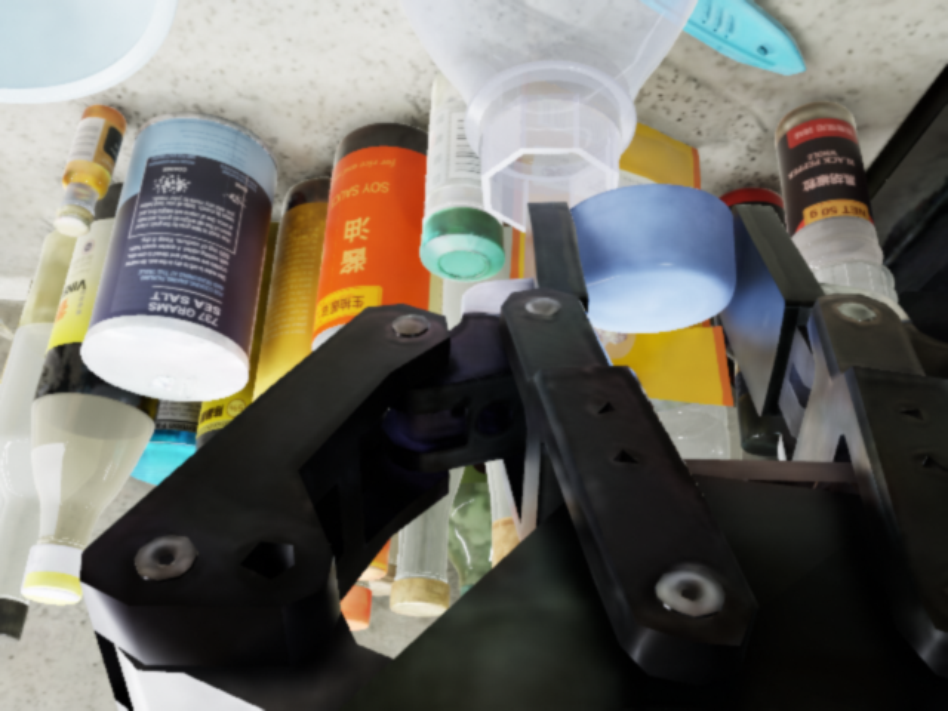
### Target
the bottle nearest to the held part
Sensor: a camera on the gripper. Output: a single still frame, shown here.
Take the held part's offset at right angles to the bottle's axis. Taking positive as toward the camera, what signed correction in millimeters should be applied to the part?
+5 mm
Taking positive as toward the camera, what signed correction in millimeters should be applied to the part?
+5 mm
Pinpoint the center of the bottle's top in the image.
(549, 192)
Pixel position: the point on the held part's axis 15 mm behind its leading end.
(647, 302)
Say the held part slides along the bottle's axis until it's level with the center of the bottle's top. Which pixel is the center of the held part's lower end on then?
(641, 204)
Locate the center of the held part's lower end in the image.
(643, 228)
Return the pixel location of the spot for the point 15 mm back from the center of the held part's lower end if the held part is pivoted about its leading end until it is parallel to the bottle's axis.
(647, 297)
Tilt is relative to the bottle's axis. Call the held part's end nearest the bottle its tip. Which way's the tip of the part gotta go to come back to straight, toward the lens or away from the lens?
Away
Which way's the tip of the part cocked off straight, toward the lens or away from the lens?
Toward
